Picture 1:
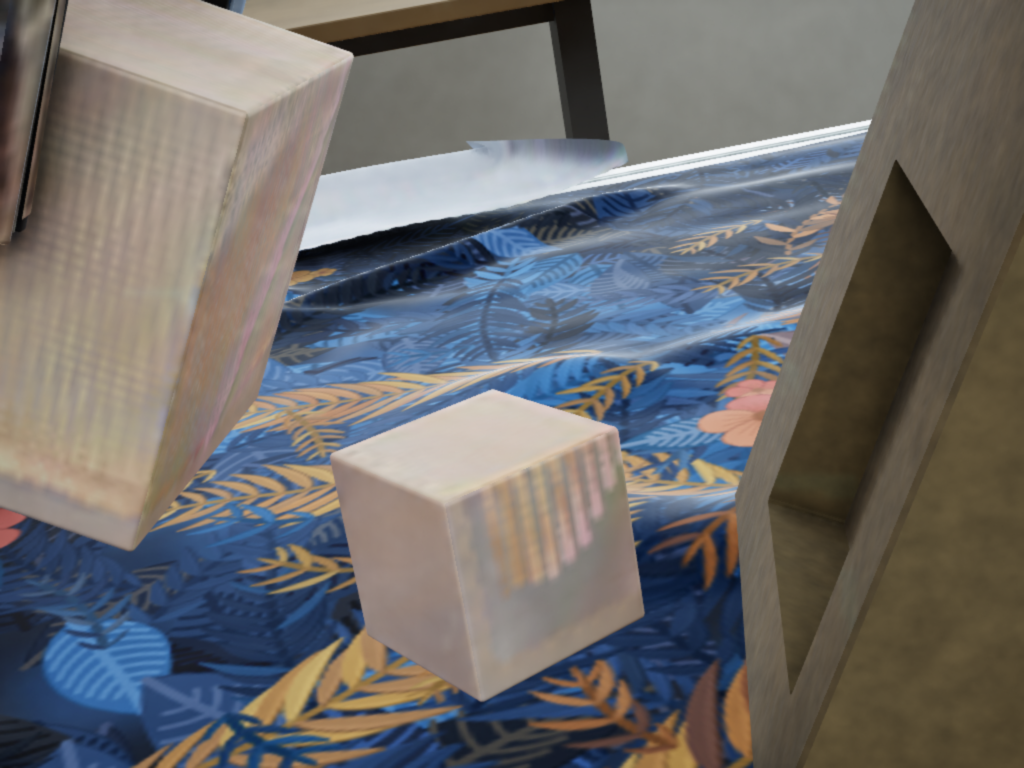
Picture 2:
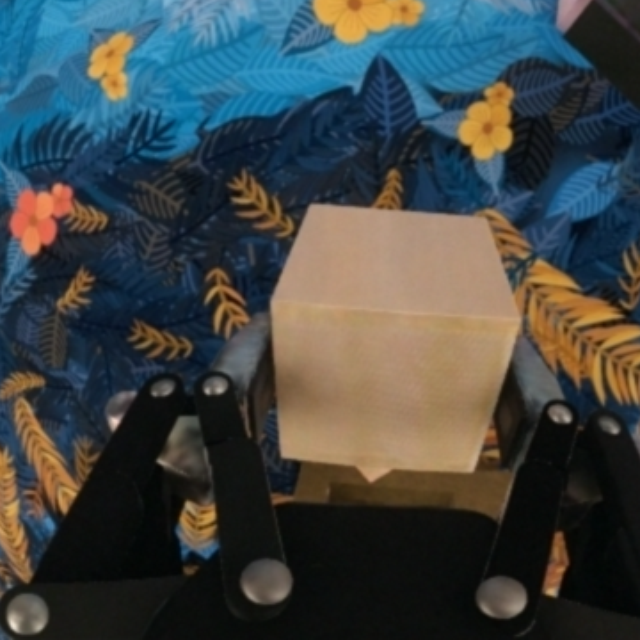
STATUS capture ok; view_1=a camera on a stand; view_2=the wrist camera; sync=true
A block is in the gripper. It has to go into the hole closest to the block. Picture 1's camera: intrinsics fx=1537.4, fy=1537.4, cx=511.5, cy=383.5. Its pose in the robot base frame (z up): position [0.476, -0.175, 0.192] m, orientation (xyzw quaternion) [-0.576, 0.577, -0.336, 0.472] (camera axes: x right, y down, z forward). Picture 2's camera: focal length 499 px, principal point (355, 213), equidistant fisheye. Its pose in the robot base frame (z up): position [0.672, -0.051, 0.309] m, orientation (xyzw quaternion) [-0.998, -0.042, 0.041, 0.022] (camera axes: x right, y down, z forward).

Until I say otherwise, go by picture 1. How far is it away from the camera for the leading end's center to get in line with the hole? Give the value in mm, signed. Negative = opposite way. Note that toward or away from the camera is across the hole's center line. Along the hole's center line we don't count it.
8.0
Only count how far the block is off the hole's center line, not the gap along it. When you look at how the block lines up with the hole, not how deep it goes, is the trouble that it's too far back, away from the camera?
No
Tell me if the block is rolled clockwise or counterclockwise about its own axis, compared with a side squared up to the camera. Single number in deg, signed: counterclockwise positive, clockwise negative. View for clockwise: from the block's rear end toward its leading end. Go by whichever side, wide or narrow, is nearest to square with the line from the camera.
-19
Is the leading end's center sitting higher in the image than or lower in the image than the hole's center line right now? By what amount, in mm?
7.1 mm lower
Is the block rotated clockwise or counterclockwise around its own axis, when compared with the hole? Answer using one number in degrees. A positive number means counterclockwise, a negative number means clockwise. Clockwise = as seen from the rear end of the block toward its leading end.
1
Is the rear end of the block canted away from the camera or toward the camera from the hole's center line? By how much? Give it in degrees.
0 deg
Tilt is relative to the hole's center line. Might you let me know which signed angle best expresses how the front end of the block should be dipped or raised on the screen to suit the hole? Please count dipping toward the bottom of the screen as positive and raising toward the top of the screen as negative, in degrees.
-2°
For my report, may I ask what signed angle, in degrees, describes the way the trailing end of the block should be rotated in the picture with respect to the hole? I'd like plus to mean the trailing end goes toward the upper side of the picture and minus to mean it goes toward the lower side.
-2°
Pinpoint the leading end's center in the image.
(253, 282)
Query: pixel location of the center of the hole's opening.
(847, 405)
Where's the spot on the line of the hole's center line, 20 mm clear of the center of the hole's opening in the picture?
(711, 365)
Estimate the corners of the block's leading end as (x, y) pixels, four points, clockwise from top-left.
(248, 113), (355, 52), (257, 400), (132, 555)
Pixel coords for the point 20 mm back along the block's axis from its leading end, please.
(115, 234)
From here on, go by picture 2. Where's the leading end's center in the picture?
(381, 402)
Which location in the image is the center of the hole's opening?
(388, 538)
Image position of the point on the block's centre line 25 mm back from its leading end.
(387, 348)
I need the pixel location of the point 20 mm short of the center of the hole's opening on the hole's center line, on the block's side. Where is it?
(392, 515)
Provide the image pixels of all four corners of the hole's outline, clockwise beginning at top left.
(329, 481), (453, 491), (457, 598), (308, 587)
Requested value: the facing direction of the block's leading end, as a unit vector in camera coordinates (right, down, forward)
[-0.05, 0.91, 0.41]
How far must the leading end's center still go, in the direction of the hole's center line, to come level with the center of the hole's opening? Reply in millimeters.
84.2 mm
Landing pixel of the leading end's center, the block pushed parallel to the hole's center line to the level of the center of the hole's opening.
(366, 529)
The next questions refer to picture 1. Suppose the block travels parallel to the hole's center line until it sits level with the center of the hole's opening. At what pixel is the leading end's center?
(844, 458)
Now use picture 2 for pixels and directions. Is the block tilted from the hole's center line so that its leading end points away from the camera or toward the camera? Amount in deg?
2 deg away
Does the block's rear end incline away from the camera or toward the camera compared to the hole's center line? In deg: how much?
2 deg toward
